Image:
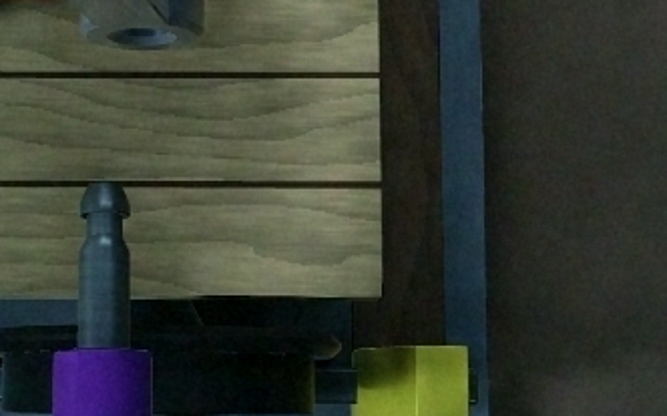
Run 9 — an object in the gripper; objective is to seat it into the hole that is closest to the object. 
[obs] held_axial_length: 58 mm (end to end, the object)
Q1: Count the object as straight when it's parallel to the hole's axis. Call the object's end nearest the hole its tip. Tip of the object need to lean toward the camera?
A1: Yes
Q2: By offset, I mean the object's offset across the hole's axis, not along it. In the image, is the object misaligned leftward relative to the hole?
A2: Yes
